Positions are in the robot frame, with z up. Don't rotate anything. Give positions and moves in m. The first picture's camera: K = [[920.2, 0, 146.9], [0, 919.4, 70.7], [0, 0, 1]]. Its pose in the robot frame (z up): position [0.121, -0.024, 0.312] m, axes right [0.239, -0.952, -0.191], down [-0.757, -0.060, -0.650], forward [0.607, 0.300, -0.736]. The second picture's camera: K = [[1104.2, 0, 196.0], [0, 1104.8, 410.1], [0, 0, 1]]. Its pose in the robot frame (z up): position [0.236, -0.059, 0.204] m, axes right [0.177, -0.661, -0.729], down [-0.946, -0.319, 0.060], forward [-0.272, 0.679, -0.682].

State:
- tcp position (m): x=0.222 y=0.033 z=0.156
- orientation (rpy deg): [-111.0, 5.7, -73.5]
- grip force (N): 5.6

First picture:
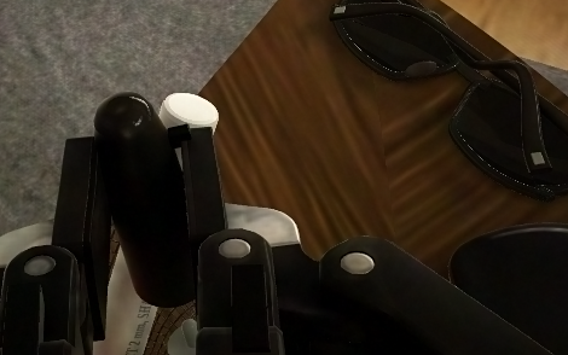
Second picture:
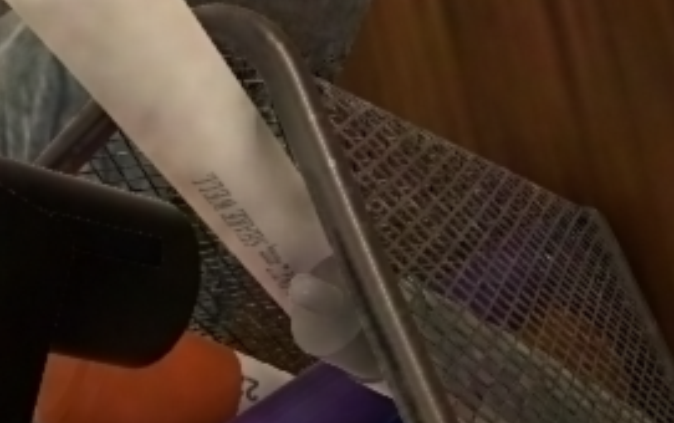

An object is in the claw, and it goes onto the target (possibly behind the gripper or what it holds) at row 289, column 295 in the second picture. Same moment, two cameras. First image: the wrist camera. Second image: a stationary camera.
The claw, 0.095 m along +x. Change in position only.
x=0.095 y=0.000 z=0.000
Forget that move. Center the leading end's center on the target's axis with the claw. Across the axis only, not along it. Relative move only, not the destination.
x=0.000 y=0.000 z=0.000
